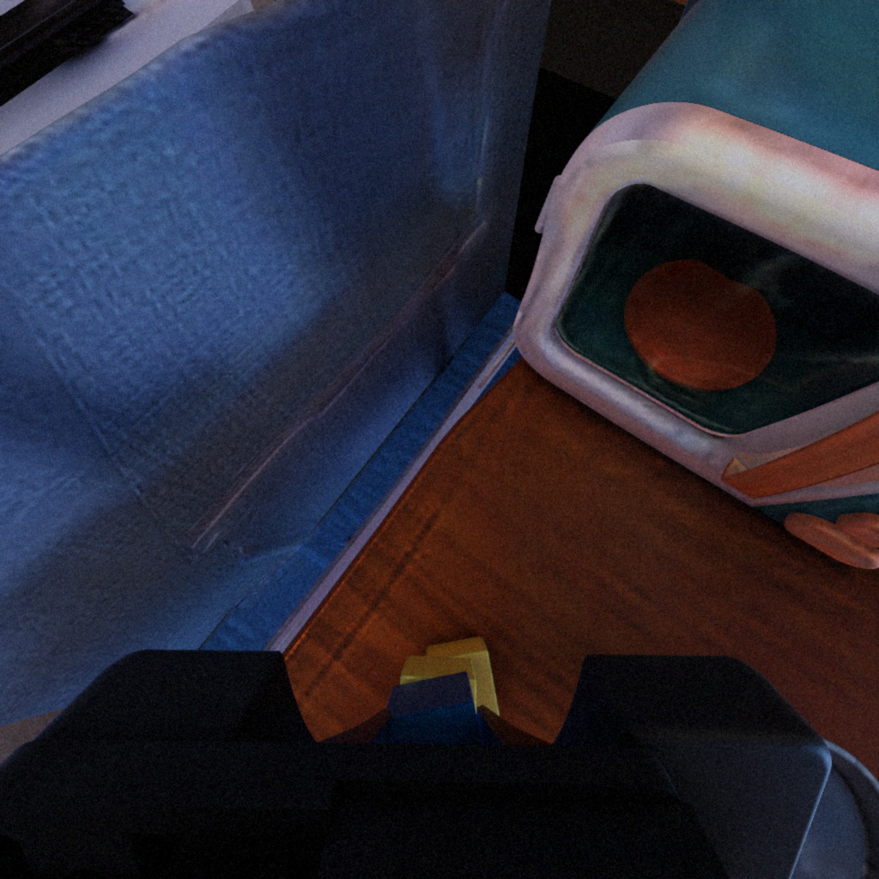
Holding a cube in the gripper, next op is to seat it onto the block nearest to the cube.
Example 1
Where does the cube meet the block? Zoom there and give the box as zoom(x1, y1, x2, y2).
zoom(310, 679, 510, 879)
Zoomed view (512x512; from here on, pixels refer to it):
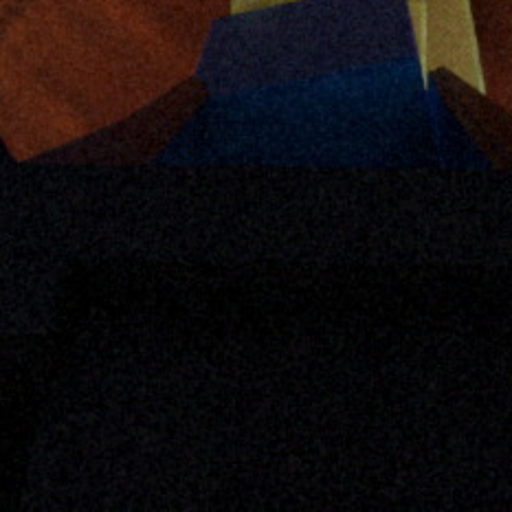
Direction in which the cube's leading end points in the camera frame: [0.00, 0.25, 0.97]
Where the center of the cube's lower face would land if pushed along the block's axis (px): (325,109)
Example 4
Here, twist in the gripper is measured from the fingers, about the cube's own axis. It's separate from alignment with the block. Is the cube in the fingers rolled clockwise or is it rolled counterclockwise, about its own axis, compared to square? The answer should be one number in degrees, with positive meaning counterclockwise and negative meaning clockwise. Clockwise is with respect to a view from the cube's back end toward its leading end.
11
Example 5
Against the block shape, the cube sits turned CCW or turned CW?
CCW
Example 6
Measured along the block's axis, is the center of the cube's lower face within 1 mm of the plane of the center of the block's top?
Yes
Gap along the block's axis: 0.6 mm
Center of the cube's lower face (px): (324,111)
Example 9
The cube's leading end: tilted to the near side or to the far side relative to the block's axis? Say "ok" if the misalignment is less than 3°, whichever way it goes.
ok
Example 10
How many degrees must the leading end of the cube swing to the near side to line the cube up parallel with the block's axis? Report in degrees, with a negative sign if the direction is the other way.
-1
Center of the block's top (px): (327,114)
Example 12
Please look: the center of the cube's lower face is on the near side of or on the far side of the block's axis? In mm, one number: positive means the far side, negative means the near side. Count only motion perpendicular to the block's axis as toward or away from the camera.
-0.6
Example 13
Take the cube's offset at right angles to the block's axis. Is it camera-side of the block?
Yes.
